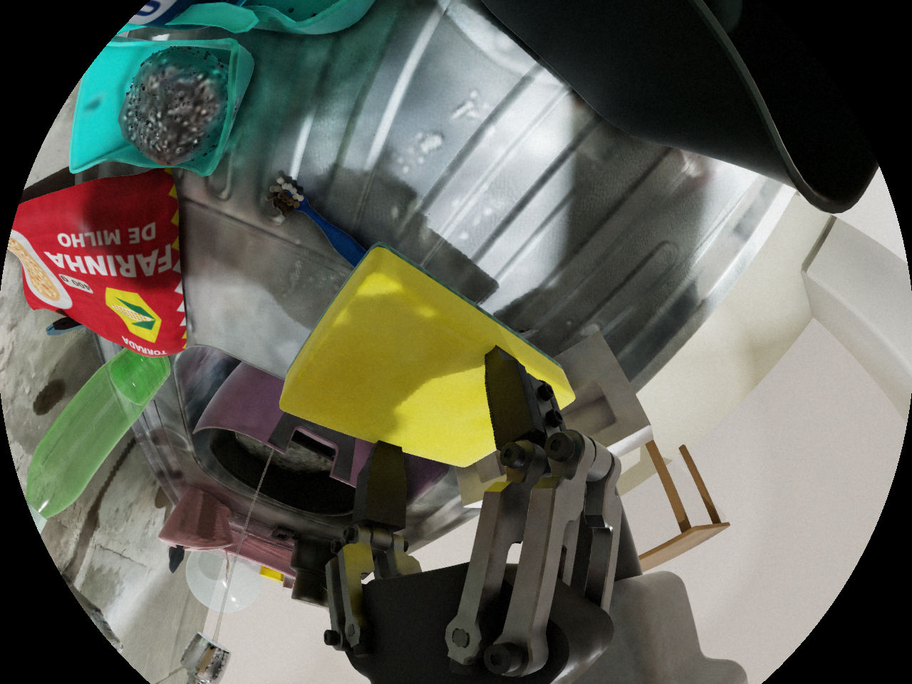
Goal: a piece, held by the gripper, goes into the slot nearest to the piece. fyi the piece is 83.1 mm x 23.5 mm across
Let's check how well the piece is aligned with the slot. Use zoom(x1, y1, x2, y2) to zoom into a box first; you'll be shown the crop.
zoom(160, 134, 710, 684)
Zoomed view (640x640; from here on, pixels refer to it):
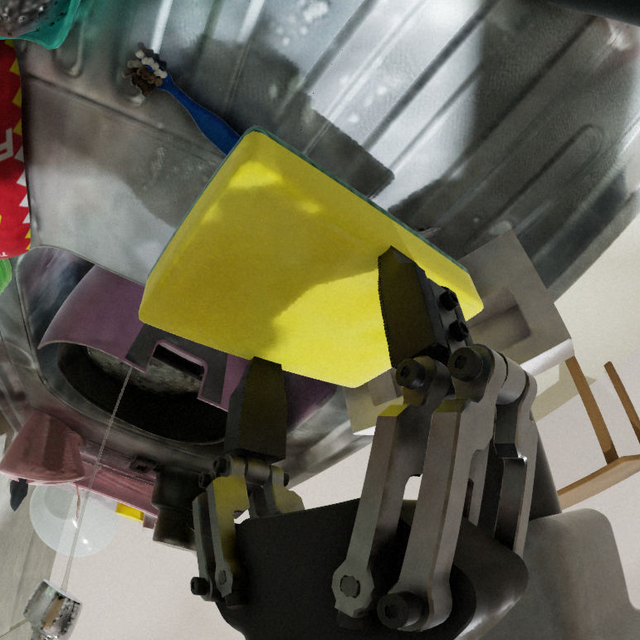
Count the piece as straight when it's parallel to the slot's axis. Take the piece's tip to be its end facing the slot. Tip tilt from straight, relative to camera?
11° toward the camera.
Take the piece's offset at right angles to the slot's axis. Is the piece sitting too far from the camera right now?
Yes
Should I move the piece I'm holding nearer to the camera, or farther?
I should move it nearer.
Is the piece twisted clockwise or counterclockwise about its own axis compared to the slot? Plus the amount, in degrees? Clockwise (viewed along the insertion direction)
counterclockwise, 2°
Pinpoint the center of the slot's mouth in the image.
(440, 350)
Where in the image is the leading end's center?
(409, 334)
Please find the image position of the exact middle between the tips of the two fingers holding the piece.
(320, 282)
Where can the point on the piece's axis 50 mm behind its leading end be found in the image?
(333, 302)
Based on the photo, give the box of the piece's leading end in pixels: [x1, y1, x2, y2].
[349, 269, 486, 389]
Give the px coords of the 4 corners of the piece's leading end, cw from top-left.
(349, 351), (467, 269), (486, 309), (356, 389)
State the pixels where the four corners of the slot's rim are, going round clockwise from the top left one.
(361, 358), (507, 283), (532, 334), (373, 407)
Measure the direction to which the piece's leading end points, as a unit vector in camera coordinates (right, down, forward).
[0.73, 0.42, 0.54]
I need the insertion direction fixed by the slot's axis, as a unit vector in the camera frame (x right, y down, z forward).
[0.58, 0.43, 0.69]
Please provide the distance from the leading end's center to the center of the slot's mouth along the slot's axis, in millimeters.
10.9 mm
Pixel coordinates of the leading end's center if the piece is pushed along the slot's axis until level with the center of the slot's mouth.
(418, 339)
